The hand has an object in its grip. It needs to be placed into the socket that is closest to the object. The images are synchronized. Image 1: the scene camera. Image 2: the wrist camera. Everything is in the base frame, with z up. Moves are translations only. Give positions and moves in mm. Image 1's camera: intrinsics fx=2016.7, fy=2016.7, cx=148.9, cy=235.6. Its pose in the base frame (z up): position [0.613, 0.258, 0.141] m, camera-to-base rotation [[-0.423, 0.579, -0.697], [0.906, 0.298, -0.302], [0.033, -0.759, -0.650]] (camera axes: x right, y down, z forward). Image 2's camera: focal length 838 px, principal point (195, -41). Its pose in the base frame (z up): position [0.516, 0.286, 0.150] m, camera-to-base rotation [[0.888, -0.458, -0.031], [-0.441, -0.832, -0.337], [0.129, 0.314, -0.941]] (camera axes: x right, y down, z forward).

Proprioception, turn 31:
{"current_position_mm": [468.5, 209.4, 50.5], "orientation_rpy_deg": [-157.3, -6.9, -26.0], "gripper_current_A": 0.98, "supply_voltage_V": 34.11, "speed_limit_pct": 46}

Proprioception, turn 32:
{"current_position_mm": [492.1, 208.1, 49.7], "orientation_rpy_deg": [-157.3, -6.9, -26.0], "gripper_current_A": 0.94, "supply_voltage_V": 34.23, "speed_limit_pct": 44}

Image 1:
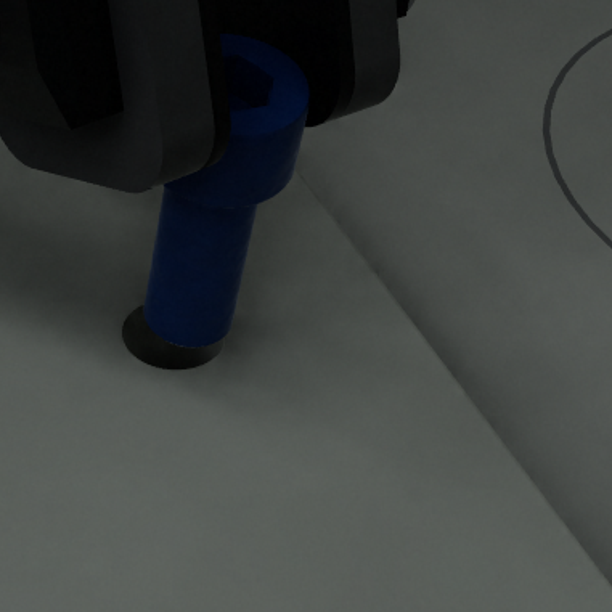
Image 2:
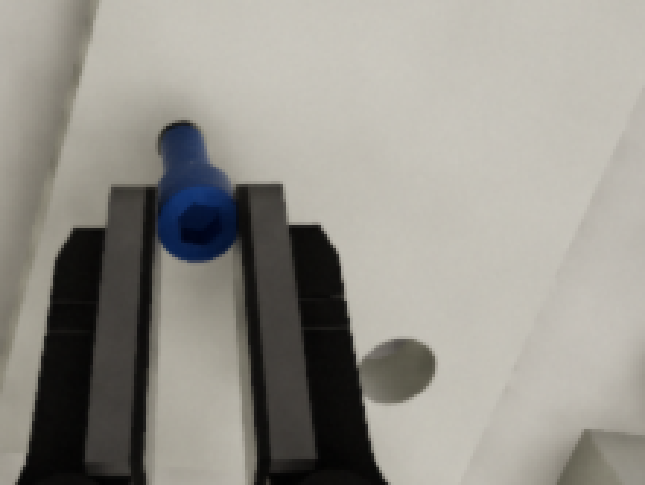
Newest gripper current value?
0.94 A

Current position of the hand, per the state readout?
[492.1, 208.1, 49.7]
